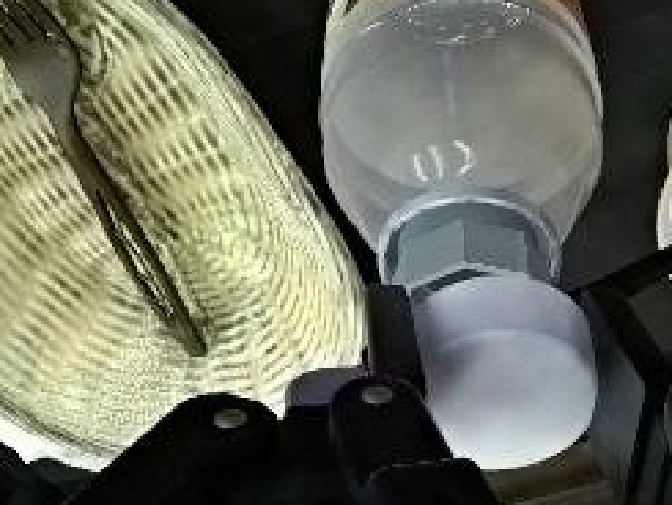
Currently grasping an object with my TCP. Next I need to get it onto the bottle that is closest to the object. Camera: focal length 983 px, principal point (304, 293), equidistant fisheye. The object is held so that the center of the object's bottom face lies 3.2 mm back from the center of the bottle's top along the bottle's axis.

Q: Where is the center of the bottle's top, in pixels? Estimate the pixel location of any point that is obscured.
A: (472, 321)
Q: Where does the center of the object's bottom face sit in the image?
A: (493, 349)
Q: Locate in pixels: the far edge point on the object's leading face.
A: (497, 414)
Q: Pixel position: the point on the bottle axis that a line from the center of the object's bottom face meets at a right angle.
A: (473, 335)
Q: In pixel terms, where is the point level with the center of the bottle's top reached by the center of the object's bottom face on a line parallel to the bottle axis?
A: (492, 335)
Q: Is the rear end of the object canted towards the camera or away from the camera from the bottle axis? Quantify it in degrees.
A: 5.0° towards
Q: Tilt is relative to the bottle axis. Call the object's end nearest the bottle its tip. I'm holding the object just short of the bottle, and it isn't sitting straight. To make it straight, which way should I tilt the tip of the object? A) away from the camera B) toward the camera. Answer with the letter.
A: B
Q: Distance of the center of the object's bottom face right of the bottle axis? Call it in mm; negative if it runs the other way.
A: 3.3
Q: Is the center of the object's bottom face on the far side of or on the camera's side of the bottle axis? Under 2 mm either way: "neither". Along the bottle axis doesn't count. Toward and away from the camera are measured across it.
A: far side
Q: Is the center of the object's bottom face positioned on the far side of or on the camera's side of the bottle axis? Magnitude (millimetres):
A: 4.1 mm to the far side
